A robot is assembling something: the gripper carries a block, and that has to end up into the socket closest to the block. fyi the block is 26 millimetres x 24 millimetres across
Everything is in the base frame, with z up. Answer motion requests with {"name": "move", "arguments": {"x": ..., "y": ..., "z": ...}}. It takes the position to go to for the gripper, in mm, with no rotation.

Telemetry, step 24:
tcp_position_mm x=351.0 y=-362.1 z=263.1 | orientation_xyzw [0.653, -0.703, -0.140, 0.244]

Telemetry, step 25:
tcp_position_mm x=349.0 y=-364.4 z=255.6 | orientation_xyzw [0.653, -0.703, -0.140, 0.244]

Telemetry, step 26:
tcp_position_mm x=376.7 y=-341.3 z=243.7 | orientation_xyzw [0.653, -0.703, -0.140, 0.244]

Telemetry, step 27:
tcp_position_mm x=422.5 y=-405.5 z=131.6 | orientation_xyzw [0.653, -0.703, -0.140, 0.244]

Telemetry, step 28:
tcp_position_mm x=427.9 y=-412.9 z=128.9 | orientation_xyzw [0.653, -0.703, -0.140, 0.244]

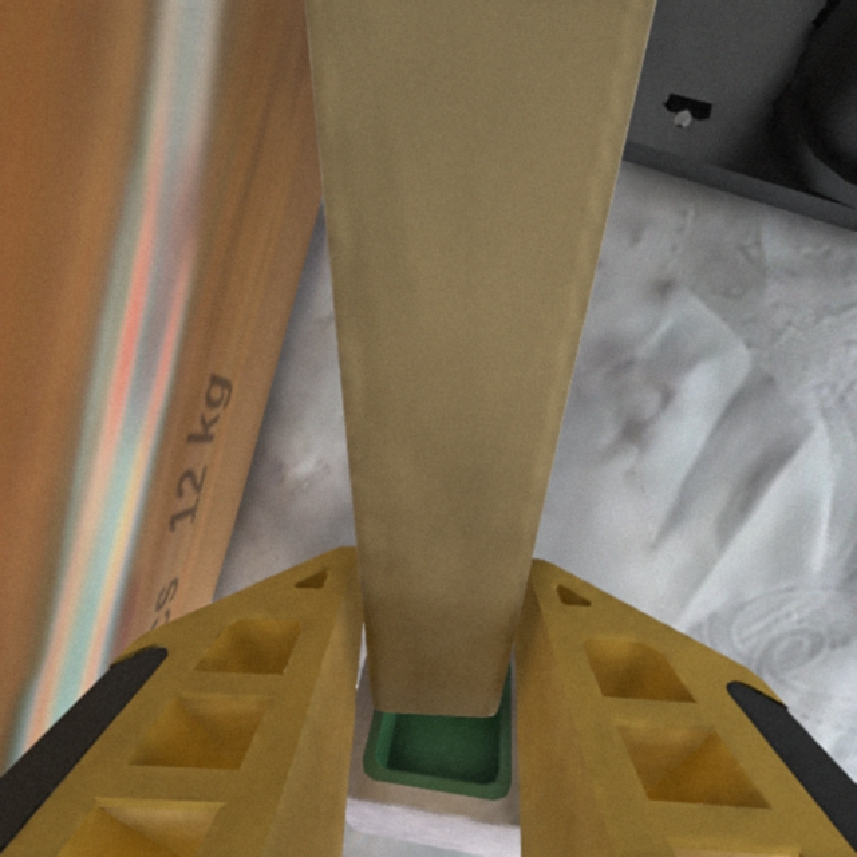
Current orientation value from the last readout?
[0.653, -0.703, -0.140, 0.244]
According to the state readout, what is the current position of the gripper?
x=427.9 y=-412.9 z=128.9
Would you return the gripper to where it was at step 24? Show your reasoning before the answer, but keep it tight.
Now at x=427.9 y=-412.9 z=128.9
Move by x=-76.9 y=50.8 z=134.2
x: 427.9 - 76.9 = 351.0
y: -412.9 + 50.8 = -362.1
z: 128.9 + 134.2 = 263.1
=> {"name": "move", "arguments": {"x": 351.0, "y": -362.1, "z": 263.1}}
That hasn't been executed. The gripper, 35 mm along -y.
{"name": "move", "arguments": {"x": 427.9, "y": -447.9, "z": 128.9}}
